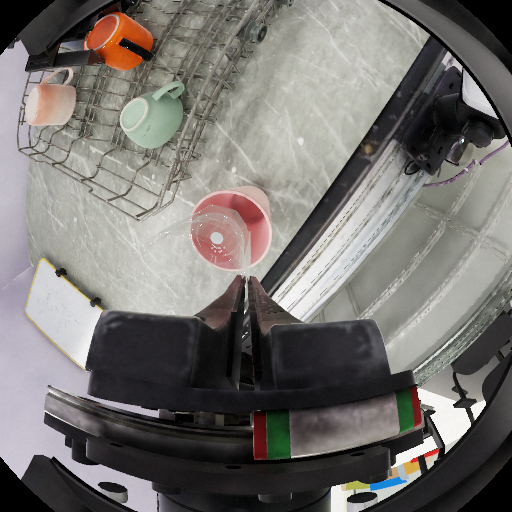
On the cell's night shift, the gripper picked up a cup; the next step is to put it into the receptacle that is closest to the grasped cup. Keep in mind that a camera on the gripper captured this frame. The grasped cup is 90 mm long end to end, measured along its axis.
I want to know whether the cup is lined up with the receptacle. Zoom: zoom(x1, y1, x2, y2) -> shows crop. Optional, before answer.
zoom(120, 150, 290, 320)
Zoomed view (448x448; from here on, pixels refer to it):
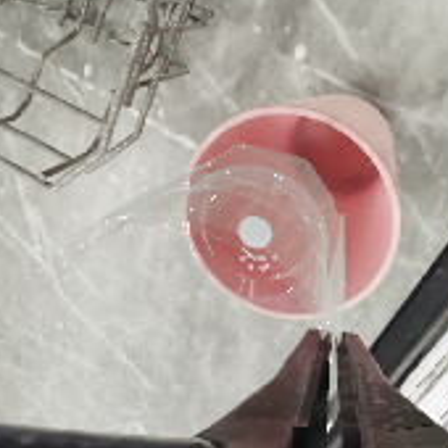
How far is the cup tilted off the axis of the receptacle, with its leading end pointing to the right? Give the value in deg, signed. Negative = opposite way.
-3
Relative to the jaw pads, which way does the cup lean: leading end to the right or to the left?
Right
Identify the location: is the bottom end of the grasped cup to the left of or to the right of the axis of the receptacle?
Left
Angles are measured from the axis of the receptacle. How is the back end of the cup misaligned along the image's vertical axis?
Tilted down
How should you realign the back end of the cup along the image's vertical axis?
Tilt it up
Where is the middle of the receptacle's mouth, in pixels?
(285, 219)
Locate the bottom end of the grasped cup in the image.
(258, 225)
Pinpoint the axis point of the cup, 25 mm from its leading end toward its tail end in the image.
(242, 254)
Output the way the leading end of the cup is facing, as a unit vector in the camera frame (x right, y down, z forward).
[0.08, -0.47, 0.88]
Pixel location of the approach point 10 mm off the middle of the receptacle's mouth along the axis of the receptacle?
(278, 229)
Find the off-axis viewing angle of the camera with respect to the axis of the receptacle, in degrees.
25
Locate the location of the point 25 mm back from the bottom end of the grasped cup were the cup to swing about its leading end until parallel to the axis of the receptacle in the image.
(238, 251)
